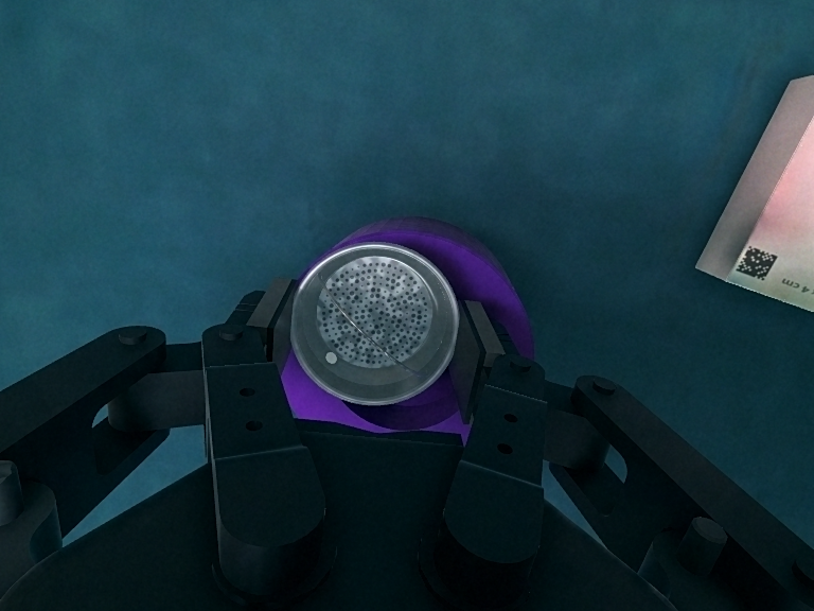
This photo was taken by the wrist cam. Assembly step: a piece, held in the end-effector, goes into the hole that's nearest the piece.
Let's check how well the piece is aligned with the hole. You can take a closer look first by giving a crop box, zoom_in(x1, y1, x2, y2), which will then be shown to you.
zoom_in(200, 160, 610, 570)
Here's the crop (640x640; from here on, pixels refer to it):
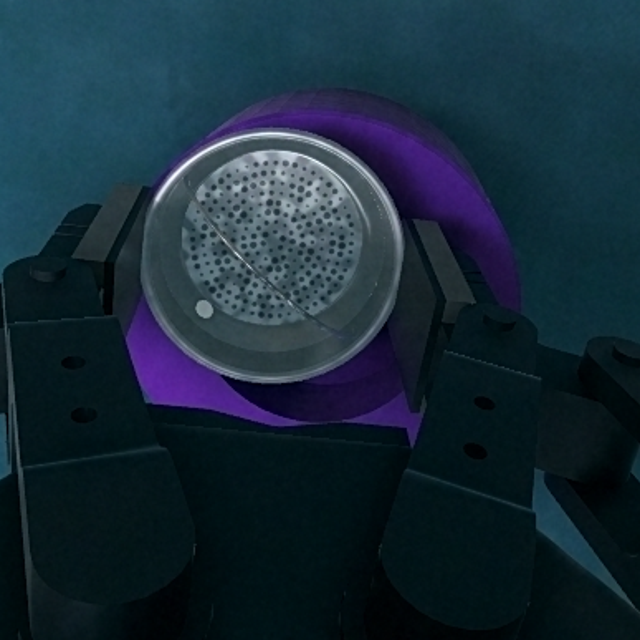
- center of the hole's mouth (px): (314, 314)
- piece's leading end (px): (272, 240)
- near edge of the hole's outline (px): (352, 203)
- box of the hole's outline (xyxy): [195, 198, 436, 422]
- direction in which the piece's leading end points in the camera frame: [-0.07, -0.26, 0.96]
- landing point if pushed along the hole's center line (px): (274, 236)

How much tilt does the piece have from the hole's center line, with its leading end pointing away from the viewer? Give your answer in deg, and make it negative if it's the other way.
4

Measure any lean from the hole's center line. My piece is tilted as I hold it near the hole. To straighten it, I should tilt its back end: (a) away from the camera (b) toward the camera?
a

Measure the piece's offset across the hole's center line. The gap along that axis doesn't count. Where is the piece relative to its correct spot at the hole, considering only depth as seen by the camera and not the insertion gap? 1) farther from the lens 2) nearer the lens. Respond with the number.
2

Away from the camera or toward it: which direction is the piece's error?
Toward the camera.

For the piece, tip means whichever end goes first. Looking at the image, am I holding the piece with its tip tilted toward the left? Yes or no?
Yes
